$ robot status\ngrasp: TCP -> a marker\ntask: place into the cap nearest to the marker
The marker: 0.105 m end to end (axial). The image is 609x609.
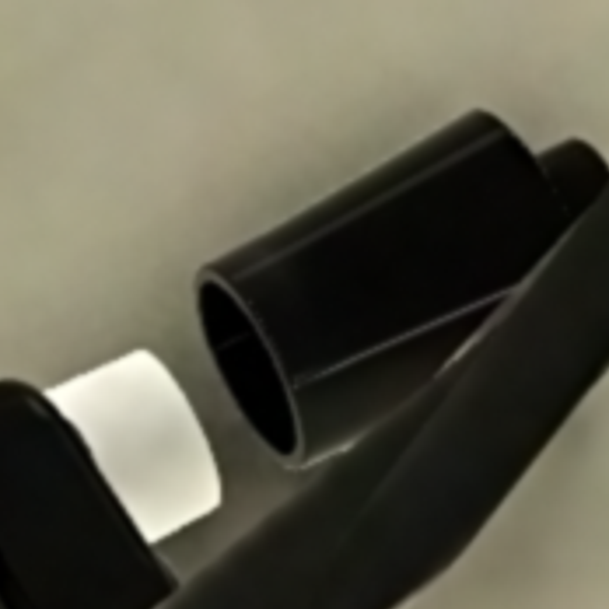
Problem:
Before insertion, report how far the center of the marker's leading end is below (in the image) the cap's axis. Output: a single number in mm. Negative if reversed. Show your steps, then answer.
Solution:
Leading end at (176, 429), cap at (248, 368)
Gap along the axis ≈ 6.3 mm
Pushed straight in, it lands at (255, 390)
Its miss has a component of 23.4 px down in the image
Scale that way ≈ 14.56 px/mm
Offset = 23.4 / 14.56 = 1.6 mm
=> 1.6
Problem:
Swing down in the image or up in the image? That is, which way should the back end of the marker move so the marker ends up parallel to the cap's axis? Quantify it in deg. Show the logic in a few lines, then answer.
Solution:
Leading end at (176, 429)
10 mm back along its center line: (50, 492)
If it were straight, that would be at (50, 491)
The difference has a component of 0.3 px down in the image
At about 14.63 px/mm, that's 0.3 / 14.63 = 0.0 mm
Its back end leans asin(0.0 / 10) = 0° that way
=> 0°
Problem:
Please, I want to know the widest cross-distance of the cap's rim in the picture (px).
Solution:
192 px
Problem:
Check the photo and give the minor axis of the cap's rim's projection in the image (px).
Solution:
52 px
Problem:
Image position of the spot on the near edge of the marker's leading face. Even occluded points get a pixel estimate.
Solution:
(197, 419)
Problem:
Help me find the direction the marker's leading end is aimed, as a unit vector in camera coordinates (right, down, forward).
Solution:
[0.87, -0.43, 0.25]
